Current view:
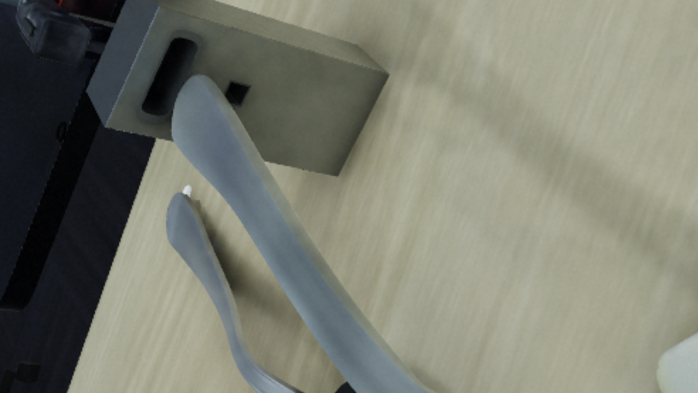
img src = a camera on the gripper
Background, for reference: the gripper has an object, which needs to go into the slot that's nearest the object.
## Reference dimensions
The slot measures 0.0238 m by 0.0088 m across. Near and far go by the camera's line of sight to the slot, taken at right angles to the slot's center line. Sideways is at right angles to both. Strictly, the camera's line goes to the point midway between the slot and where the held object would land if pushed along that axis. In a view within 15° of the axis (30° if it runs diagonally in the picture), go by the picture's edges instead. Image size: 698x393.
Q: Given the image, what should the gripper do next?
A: Turn the object 2° clockwise, as seen from its tail end. Shift the object 5 mm toward the viewer. Then guide it straight in.
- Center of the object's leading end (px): [182, 95]
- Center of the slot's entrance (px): [170, 77]
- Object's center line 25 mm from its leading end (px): [214, 141]
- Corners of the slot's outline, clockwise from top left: [173, 35], [201, 43], [167, 118], [139, 111]
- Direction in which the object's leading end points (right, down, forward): [-0.41, -0.38, 0.83]
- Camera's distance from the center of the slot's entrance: 26.4 cm
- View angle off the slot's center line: 33°
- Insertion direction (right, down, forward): [-0.41, -0.39, 0.83]
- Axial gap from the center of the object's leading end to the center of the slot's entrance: 3 mm
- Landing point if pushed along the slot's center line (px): [178, 90]
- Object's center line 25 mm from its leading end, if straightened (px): [214, 142]
